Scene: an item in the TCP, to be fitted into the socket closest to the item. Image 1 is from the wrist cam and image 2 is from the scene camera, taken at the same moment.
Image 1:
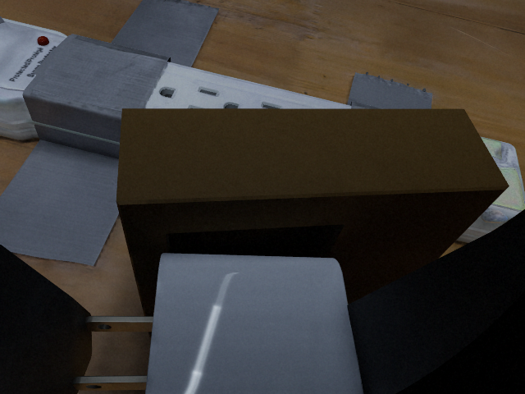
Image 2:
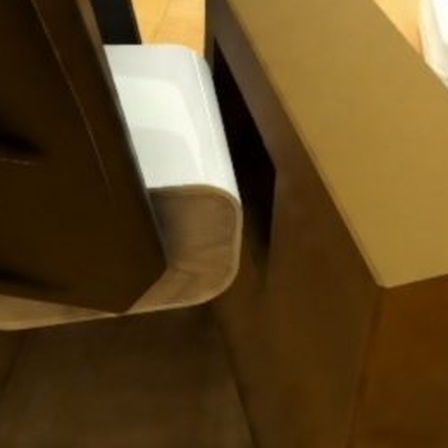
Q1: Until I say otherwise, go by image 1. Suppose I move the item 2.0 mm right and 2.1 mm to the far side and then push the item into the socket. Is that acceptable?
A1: No. That move goes the wrong way. Swing the item's tail end 5 degrees right, pivoting on its leading end. Move the item 2.0 mm right and 2.1 mm to the near side. Then slide it straight in.
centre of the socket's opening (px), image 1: (252, 257)
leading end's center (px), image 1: (245, 269)
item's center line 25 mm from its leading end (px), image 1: (248, 370)
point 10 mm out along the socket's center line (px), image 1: (257, 293)
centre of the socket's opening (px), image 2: (238, 156)
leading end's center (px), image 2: (223, 163)
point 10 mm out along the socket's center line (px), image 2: (182, 164)
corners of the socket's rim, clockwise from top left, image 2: (214, 34), (276, 167), (265, 294), (210, 148)
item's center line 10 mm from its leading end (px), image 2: (167, 167)
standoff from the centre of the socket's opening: 2.1 mm
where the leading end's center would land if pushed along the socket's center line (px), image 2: (235, 161)
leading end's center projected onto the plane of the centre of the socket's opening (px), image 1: (244, 261)
